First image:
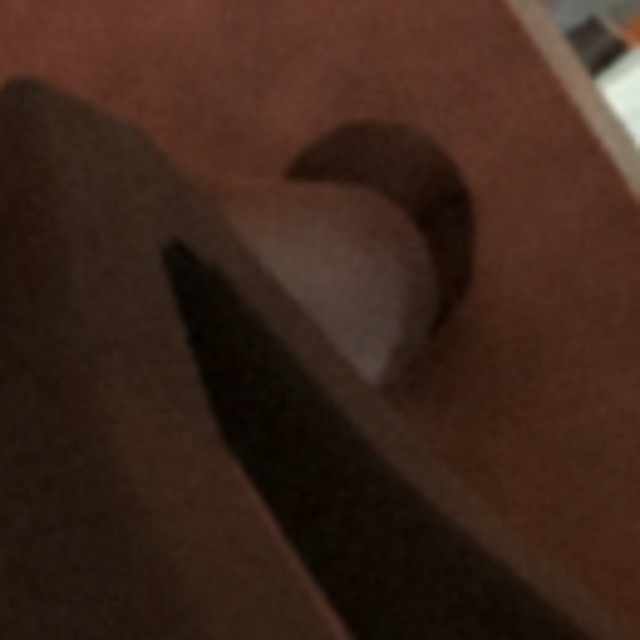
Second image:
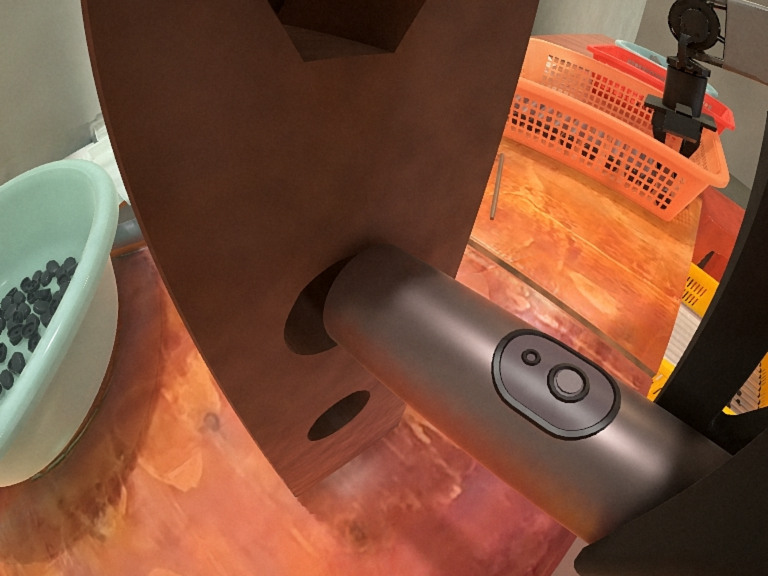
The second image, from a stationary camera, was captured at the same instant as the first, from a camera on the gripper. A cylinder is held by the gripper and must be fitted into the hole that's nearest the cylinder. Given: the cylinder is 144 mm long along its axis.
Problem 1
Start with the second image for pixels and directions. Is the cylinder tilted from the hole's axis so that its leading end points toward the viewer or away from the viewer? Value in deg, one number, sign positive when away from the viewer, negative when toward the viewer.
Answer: +9

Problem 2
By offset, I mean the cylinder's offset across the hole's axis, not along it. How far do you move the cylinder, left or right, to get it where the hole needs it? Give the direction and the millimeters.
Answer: 6 mm left

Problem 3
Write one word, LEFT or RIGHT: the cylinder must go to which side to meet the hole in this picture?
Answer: LEFT

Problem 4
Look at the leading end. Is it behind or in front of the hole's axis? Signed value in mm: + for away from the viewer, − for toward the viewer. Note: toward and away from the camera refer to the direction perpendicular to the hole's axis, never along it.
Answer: -3

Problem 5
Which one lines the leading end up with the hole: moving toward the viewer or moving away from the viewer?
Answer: Away

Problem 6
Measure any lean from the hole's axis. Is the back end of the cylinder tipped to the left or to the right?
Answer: right

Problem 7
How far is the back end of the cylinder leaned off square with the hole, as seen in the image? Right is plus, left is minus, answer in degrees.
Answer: 7°
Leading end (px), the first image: [344, 285]
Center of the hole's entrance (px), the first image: [367, 234]
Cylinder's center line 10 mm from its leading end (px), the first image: [309, 288]
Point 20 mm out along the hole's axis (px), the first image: [291, 199]
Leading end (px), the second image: [369, 295]
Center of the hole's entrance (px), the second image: [340, 307]
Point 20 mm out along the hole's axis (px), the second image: [403, 375]
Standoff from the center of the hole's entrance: 4 mm
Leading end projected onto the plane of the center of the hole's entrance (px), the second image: [356, 283]
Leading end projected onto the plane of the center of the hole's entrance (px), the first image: [358, 290]
